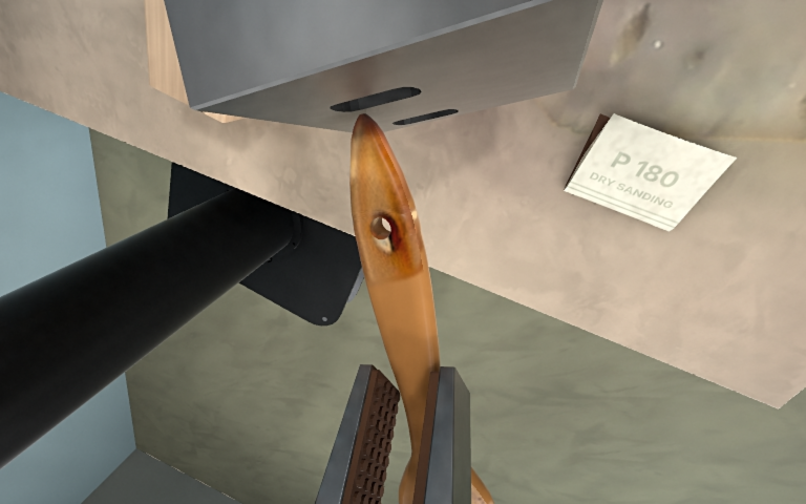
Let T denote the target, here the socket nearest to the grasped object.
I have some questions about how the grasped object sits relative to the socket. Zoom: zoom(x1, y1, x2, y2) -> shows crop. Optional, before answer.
zoom(190, 0, 540, 350)
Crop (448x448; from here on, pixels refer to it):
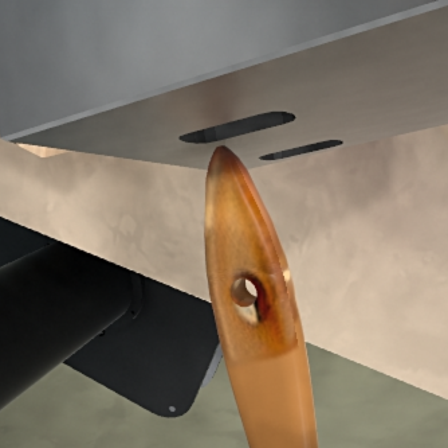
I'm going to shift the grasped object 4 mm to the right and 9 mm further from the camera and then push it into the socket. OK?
No. That move goes the wrong way. Swing the grasped object's tail end 2 deg to the left and 5 deg nearer to the camera, pivoting on its leading end. Move the grasped object 4 mm to the right and 9 mm nearer to the camera. Then slide it straight in.
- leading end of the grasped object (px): (220, 146)
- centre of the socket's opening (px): (237, 128)
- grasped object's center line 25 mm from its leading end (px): (244, 258)
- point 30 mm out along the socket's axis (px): (261, 276)
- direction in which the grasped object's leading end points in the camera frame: [-0.19, -0.95, -0.24]
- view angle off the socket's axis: 78 deg
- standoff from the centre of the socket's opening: 1 mm
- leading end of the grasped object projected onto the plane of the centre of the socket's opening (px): (219, 140)
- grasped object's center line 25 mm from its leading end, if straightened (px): (240, 260)
